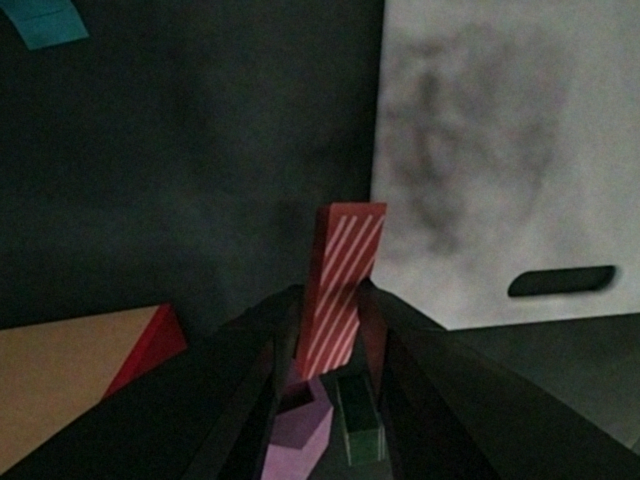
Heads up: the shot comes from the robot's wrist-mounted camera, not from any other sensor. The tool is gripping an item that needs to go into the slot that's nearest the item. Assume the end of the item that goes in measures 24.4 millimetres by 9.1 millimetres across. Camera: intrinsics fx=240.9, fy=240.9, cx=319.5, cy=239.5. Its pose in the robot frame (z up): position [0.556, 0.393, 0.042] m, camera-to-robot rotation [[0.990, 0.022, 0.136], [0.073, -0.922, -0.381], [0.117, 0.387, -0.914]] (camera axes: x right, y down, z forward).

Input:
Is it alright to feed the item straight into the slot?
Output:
Not yet. Swing the item's tail end 4° left, pivoting on its leading end. Twist it 6° clockwise, as seen from its tail end. Shift the item 16.6 mm left and 5.1 mm away from the camera. Then guide it straight in.
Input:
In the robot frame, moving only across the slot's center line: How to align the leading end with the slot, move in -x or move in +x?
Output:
-x
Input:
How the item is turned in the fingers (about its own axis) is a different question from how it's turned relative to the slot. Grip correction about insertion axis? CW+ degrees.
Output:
+33°
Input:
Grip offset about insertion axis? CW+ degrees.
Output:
-33°
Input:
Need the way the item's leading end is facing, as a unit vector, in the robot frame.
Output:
[-0.06, -1.00, -0.03]
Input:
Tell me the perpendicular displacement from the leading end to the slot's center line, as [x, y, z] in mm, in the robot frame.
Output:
[-15.9, 0.0, -6.9]
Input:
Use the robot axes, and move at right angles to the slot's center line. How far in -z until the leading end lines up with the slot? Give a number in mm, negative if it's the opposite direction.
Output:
6.9
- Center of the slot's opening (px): (286, 399)
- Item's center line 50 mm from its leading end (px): (340, 273)
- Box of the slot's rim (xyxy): [258, 381, 313, 420]
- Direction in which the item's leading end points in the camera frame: [-0.14, 0.91, 0.40]
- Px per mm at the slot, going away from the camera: 1.9
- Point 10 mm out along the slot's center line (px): (286, 386)
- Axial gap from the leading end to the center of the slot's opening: 32.6 mm
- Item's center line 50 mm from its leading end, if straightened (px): (331, 271)
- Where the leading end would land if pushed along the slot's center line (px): (316, 410)
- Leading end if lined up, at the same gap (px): (287, 354)
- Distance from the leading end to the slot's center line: 17.3 mm
